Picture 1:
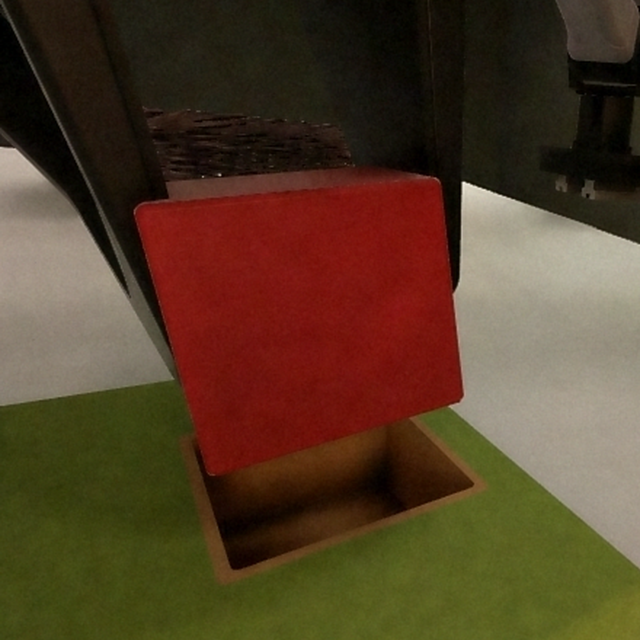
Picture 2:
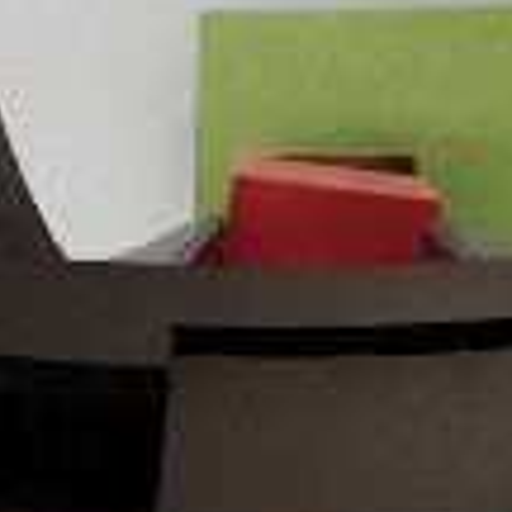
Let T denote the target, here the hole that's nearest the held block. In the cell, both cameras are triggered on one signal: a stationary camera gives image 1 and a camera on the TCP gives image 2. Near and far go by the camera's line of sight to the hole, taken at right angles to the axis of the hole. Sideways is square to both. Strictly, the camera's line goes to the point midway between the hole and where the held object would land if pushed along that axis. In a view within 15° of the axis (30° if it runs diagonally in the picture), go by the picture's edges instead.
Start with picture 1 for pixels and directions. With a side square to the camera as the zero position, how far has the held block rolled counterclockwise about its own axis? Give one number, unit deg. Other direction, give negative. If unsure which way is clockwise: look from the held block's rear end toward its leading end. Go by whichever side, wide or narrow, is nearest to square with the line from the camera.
+5

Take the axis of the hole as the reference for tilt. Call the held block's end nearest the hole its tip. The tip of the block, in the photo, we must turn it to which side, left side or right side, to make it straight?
left

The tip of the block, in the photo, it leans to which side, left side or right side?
right

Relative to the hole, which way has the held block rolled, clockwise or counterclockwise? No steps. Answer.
Clockwise

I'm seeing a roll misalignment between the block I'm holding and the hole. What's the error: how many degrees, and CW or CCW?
8° CW

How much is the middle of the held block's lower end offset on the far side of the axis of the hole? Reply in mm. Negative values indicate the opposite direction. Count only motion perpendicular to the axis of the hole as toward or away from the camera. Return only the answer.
0

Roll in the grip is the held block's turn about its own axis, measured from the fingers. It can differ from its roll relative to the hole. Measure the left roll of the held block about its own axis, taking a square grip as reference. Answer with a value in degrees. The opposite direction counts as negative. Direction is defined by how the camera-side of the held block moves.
+8
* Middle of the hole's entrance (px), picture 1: (330, 461)
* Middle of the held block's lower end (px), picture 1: (328, 389)
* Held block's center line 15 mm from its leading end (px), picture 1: (310, 285)
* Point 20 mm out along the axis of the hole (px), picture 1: (330, 328)
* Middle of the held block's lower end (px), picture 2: (318, 253)
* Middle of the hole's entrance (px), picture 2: (327, 243)
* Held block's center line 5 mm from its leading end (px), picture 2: (319, 259)
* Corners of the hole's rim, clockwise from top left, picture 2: (241, 154), (416, 155), (414, 330), (238, 325)
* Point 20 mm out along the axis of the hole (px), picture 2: (310, 260)
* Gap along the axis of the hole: 11 mm
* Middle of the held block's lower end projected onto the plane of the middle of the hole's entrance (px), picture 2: (327, 245)
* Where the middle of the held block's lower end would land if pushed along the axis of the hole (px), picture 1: (328, 460)
